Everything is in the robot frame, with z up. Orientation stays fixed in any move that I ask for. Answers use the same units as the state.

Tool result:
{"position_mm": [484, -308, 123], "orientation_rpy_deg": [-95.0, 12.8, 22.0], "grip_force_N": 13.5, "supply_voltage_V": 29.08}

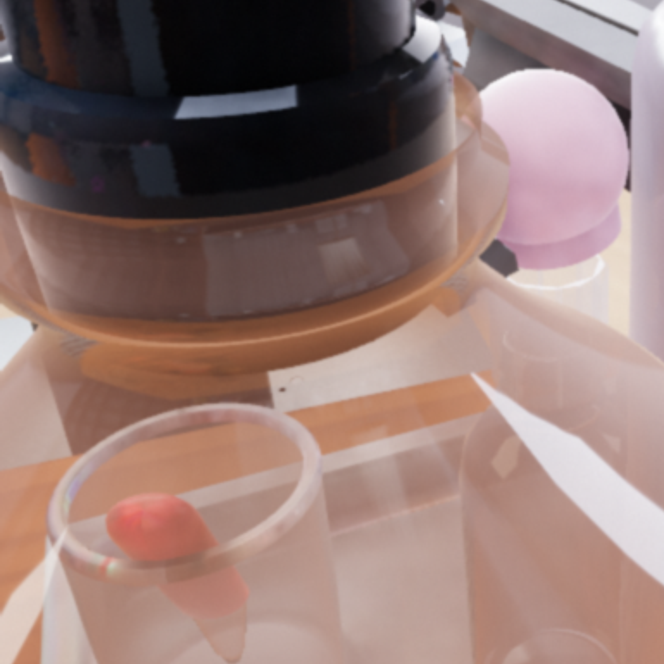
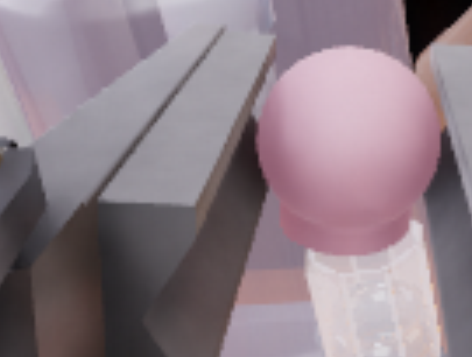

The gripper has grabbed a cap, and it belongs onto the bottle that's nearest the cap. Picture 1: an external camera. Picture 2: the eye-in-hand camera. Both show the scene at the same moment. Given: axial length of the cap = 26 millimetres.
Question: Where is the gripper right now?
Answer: [484, -308, 123]
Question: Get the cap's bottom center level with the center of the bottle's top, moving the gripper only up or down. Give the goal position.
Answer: [484, -308, 119]
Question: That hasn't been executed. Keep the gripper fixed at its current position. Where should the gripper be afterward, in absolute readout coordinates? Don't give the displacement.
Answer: [484, -308, 123]
